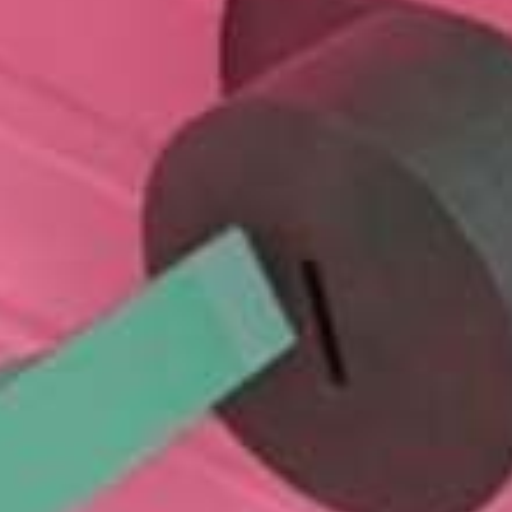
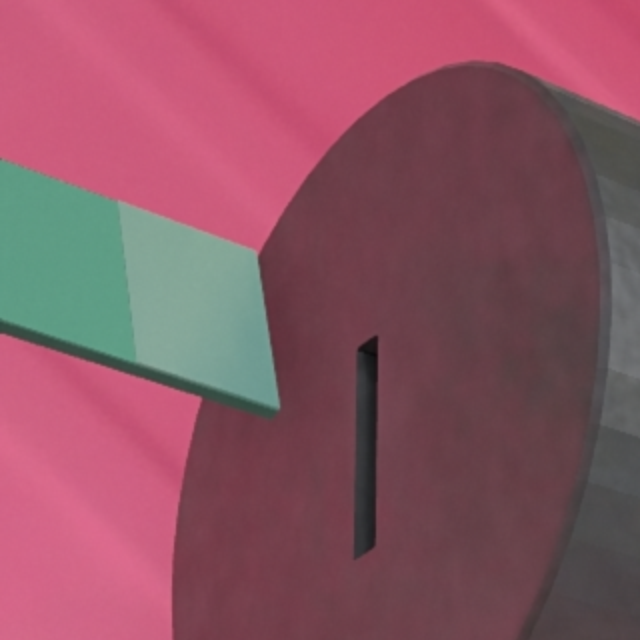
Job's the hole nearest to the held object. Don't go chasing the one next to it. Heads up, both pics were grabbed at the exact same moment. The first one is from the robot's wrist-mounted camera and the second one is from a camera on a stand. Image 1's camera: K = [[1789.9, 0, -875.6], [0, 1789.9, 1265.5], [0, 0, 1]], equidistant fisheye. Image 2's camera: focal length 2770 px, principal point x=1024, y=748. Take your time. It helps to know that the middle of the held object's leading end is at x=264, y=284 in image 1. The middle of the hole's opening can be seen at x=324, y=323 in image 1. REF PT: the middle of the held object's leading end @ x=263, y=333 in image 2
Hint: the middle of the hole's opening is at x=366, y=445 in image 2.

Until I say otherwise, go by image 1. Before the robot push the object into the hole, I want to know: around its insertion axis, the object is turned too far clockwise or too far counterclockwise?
Too far counterclockwise
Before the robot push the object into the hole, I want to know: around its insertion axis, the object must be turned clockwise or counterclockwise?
Clockwise
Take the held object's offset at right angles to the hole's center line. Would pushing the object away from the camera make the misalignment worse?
No
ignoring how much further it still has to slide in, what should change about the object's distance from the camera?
make it farther
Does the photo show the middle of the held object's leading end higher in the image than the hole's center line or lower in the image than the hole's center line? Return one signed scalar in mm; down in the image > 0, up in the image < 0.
-9
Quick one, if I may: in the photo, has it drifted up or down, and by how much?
Up, 9 mm
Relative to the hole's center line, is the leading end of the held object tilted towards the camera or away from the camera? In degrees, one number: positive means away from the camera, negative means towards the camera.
1
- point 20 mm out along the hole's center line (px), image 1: x=252, y=377
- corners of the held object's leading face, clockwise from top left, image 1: x=230, y=227, x=238, y=225, x=295, y=341, x=288, y=342
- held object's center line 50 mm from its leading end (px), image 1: x=60, y=430
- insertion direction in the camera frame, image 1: [0.79, -0.61, -0.03]
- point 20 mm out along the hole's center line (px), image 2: x=149, y=380
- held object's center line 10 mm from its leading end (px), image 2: x=156, y=296
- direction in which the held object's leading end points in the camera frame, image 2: [0.71, 0.20, 0.68]
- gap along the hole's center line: 8 mm
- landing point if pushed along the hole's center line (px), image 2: x=350, y=361
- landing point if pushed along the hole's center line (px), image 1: x=294, y=262
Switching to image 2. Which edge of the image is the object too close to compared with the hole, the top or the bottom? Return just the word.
top
